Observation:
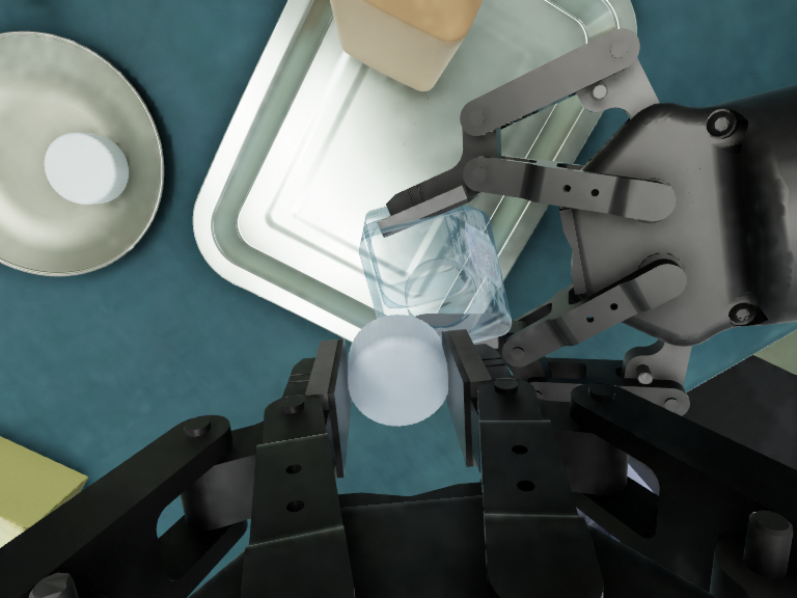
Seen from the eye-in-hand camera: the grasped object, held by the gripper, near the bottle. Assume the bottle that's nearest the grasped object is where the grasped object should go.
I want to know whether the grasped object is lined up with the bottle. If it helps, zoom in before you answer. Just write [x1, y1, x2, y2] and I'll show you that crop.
[240, 170, 570, 500]
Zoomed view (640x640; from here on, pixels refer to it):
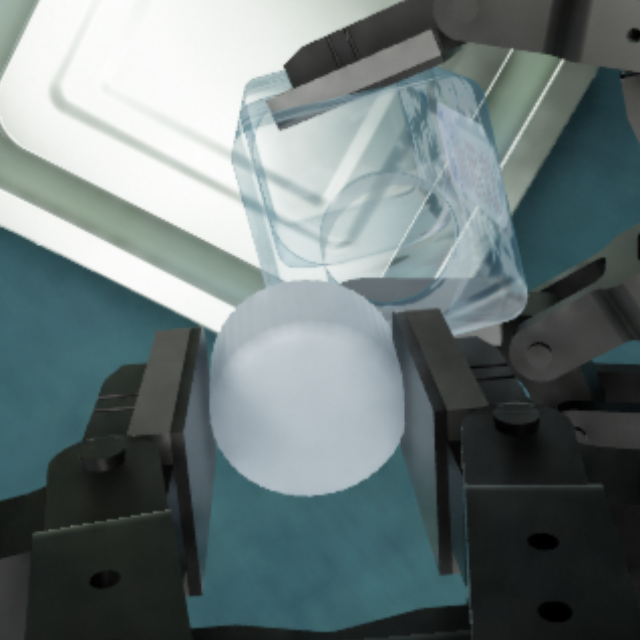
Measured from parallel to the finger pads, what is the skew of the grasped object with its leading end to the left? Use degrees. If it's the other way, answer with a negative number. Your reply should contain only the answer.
0
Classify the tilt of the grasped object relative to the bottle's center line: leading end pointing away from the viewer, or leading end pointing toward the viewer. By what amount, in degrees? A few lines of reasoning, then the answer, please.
If it were straight, the grasped object would be seen about 19° from end-on
It's seen about 28° from end-on
Its rear end leans 28 - 19 = 9° away from the viewer, so its leading end points toward the viewer
So: 9° toward
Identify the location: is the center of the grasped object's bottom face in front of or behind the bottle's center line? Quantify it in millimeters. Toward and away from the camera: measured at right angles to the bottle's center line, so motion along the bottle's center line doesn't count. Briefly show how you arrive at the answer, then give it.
Leading end at (304, 364), bottle at (386, 234)
Gap along the axis ≈ 24.3 mm
Pushed straight on, it lands at (299, 319)
Its miss has a component of 56.1 px away from the viewer
Scale that way ≈ 5.43 px/mm
Offset = 56.1 / 5.43 = 10.3 mm
So: 10.3 mm behind
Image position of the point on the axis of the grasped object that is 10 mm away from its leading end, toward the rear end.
(307, 395)
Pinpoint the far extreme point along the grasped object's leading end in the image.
(330, 441)
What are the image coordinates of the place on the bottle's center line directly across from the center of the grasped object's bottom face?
(404, 267)
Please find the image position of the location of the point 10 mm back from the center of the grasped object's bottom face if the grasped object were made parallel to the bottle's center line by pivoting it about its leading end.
(307, 386)
